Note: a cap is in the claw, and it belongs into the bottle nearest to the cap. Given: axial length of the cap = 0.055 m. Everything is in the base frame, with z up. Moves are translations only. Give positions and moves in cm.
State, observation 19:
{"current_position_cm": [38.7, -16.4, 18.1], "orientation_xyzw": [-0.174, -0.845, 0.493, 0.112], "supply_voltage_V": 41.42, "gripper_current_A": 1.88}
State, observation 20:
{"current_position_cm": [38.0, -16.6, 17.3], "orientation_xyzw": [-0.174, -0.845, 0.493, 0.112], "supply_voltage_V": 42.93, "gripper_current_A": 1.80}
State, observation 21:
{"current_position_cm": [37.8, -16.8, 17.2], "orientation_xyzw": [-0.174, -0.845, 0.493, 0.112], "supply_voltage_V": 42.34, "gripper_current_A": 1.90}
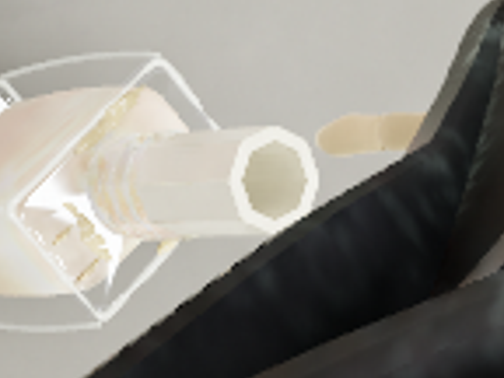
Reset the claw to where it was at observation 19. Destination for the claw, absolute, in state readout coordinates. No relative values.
[38.7, -16.4, 18.1]

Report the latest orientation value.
[-0.174, -0.845, 0.493, 0.112]

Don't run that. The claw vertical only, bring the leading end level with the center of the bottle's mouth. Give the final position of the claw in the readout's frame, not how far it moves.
[37.8, -16.8, 15.3]
